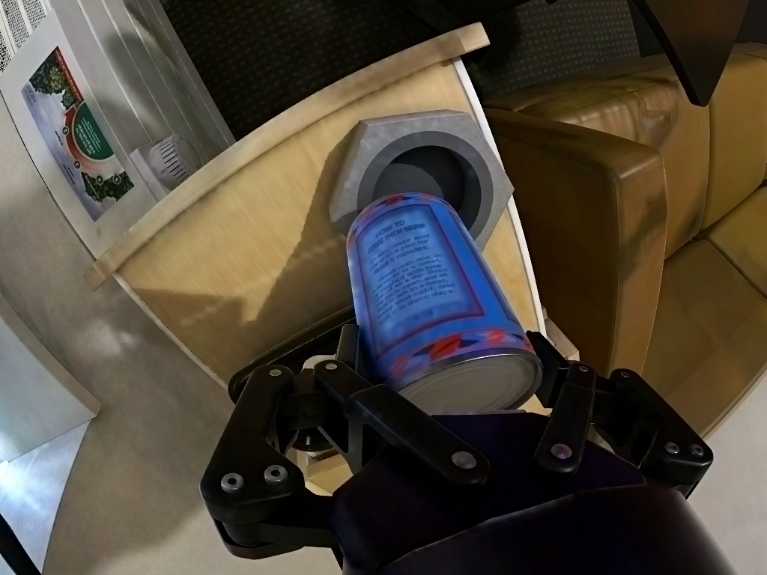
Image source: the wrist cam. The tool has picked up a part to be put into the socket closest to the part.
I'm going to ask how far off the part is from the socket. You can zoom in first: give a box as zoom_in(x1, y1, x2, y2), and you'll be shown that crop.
zoom_in(190, 100, 610, 520)
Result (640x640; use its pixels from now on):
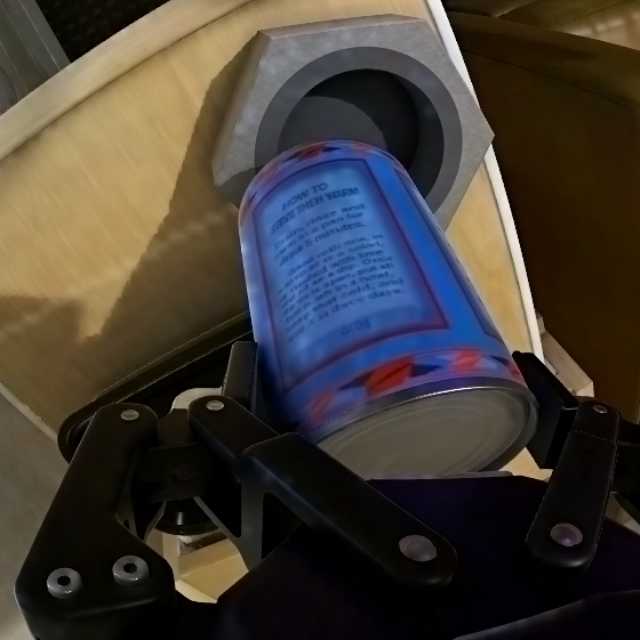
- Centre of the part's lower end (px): (327, 215)
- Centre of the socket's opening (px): (364, 155)
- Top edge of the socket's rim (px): (368, 68)
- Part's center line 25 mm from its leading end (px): (342, 255)
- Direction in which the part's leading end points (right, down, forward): [-0.17, -0.69, 0.70]
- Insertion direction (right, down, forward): [-0.18, -0.52, 0.84]
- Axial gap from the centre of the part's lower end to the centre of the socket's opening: 24.8 mm
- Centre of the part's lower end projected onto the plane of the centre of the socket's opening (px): (314, 193)
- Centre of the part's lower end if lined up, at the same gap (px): (382, 173)
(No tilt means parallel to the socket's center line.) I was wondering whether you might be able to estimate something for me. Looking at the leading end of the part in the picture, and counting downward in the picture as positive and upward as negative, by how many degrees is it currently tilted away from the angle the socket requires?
-13°
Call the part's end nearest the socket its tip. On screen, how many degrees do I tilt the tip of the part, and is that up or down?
13°, down
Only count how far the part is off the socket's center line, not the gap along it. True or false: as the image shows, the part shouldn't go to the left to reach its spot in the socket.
True
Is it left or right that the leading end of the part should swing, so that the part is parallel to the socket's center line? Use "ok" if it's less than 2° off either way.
ok
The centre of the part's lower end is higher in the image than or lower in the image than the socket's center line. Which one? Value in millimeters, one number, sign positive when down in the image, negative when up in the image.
17.2
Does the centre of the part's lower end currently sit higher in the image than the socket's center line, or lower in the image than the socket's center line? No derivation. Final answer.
Lower
